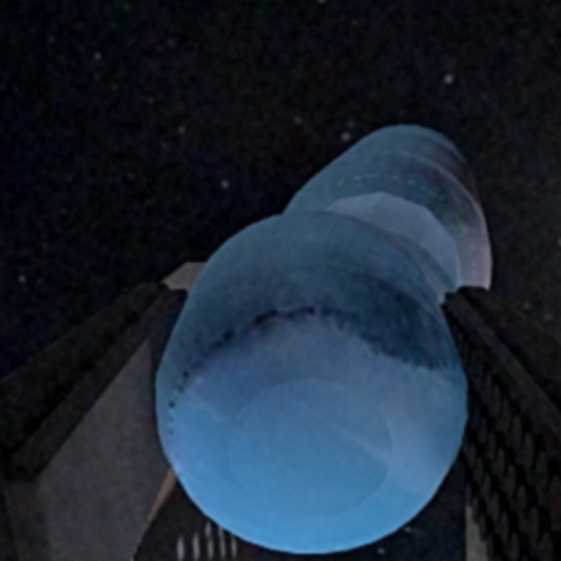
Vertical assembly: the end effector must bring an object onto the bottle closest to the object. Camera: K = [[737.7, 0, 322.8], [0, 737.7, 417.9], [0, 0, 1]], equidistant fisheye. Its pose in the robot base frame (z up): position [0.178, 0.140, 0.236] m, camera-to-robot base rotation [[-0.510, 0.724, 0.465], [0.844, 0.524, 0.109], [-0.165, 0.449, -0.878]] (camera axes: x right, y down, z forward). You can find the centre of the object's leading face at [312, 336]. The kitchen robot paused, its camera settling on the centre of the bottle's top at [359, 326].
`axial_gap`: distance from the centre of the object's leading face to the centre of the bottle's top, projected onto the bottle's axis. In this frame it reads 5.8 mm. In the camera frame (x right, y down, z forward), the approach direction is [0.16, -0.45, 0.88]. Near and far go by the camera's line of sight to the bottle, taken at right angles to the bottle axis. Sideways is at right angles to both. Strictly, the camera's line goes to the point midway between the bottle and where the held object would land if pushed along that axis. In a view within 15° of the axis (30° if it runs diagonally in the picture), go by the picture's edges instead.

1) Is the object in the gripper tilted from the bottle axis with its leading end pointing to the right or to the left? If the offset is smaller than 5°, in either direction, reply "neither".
left
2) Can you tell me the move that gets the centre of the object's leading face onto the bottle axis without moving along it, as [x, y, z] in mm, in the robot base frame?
[-3.2, 5.5, 0.0]
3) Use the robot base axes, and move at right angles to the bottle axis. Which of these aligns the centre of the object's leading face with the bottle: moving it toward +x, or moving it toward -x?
-x
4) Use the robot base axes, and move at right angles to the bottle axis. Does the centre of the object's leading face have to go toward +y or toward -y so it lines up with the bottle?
+y
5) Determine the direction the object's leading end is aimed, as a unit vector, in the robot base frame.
[0.05, -0.17, -0.98]
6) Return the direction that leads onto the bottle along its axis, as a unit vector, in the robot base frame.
[0.00, 0.00, -1.00]
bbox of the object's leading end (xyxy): [184, 211, 439, 446]
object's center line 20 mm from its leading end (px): [311, 399]
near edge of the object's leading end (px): [361, 219]
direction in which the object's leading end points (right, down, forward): [-0.01, -0.49, 0.87]
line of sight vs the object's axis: 23°
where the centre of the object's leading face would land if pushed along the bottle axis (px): [319, 323]
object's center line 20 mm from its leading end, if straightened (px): [284, 392]
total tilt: 10°
